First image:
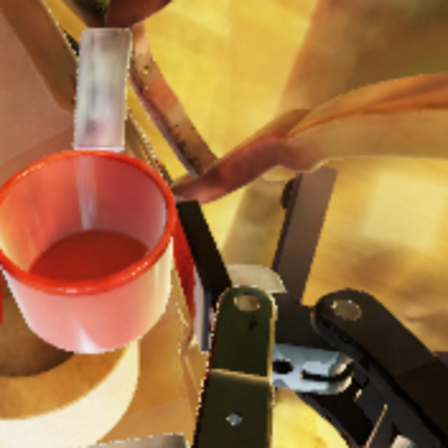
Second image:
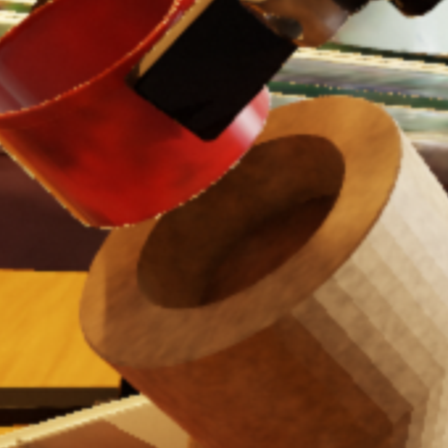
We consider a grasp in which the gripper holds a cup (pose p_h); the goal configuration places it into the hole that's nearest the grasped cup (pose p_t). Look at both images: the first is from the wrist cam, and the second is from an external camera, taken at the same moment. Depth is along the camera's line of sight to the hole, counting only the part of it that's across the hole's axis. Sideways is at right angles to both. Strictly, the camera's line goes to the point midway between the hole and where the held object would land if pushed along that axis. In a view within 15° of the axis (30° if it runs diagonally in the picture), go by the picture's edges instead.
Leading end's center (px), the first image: [94, 286]
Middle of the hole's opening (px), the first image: [24, 310]
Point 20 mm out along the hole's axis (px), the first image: [10, 276]
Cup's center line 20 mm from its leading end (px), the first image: [87, 247]
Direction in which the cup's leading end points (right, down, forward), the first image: [0.04, 0.56, 0.83]
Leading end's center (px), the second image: [173, 147]
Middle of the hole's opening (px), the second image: [241, 215]
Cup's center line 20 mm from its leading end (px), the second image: [120, 86]
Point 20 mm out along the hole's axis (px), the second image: [188, 156]
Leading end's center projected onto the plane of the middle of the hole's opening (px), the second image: [200, 177]
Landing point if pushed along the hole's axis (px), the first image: [97, 304]
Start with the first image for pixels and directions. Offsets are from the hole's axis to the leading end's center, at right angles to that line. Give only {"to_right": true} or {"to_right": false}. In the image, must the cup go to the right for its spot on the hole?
{"to_right": false}
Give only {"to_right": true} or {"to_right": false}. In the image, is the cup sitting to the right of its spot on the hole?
{"to_right": true}
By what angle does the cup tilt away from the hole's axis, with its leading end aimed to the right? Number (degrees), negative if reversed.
1
